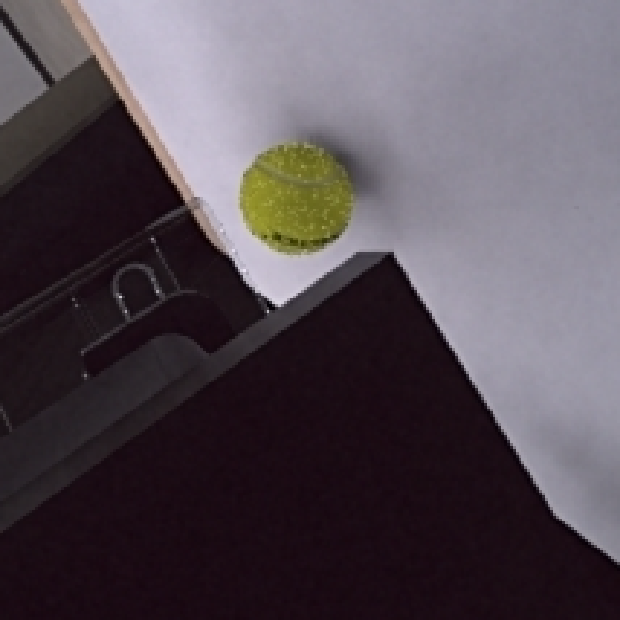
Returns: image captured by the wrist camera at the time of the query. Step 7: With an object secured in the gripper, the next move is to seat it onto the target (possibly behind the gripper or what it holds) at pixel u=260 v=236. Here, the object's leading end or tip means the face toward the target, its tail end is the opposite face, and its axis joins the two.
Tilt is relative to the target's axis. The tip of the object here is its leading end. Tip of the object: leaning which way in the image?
Right
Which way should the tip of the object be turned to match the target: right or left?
Left
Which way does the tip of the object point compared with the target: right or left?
Right
